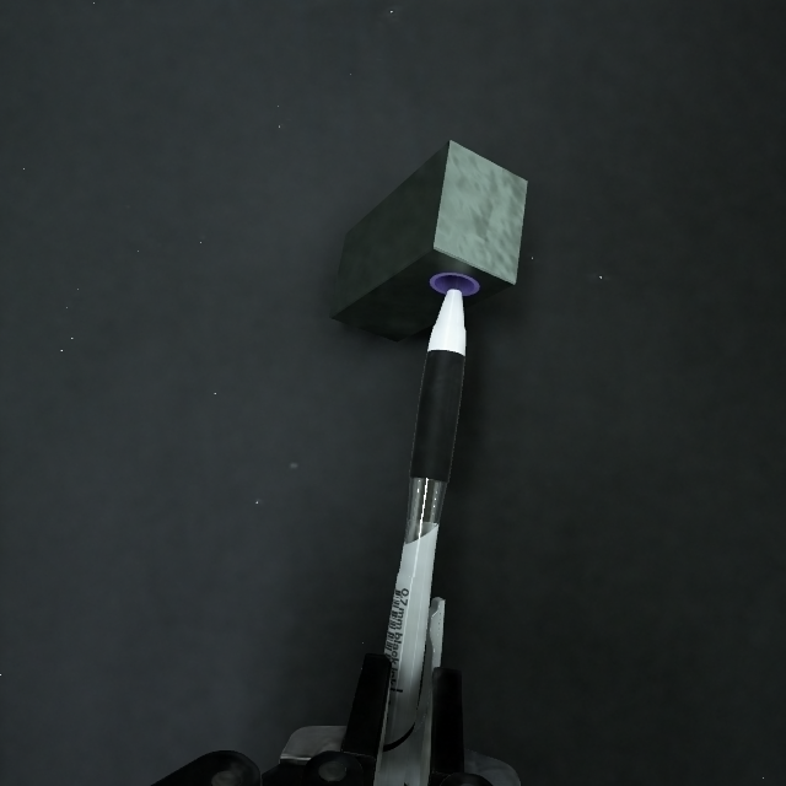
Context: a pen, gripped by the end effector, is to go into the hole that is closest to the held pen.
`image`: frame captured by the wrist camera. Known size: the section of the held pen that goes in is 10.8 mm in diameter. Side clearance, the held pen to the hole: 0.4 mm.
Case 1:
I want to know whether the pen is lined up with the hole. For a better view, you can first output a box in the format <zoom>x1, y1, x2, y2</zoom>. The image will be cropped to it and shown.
<zoom>340, 220, 530, 410</zoom>
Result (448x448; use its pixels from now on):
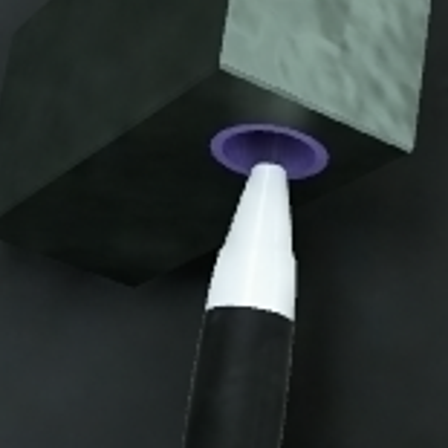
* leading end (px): [269, 168]
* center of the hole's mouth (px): [269, 153]
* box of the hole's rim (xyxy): [221, 130, 316, 174]
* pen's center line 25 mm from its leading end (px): [241, 371]
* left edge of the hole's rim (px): [221, 146]
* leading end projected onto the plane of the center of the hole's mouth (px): [273, 145]
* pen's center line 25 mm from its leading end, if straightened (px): [241, 365]
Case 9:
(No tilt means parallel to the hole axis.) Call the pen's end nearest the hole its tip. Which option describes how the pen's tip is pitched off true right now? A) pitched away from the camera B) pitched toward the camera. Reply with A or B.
B
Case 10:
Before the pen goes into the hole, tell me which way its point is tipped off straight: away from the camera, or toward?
Toward
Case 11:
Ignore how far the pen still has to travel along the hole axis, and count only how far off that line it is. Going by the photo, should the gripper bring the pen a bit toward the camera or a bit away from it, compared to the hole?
A bit away from the camera, 2 mm.
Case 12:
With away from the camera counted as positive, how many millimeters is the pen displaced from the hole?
-2 mm
